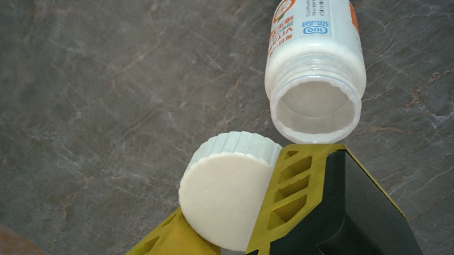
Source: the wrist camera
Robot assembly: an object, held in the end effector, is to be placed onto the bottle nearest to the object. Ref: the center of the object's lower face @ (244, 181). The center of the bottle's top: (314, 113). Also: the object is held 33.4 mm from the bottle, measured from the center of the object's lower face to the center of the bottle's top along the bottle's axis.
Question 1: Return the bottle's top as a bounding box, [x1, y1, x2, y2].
[270, 76, 360, 146]
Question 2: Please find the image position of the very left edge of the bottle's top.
(269, 110)
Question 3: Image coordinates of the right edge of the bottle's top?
(361, 116)
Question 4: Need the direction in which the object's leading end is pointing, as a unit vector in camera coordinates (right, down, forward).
[0.21, -0.45, 0.87]
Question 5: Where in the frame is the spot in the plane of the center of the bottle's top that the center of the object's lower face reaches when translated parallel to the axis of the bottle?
(252, 124)
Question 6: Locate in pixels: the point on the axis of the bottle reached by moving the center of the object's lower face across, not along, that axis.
(315, 171)
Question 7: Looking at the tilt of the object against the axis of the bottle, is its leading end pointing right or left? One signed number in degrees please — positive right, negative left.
4
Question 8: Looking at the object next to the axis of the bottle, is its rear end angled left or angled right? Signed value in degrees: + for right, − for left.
-4
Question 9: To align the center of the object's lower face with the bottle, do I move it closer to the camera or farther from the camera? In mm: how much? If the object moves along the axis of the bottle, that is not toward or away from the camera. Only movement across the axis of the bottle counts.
Closer, 7.8 mm
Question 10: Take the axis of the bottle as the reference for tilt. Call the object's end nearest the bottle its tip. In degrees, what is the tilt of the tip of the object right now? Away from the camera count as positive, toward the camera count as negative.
+12°
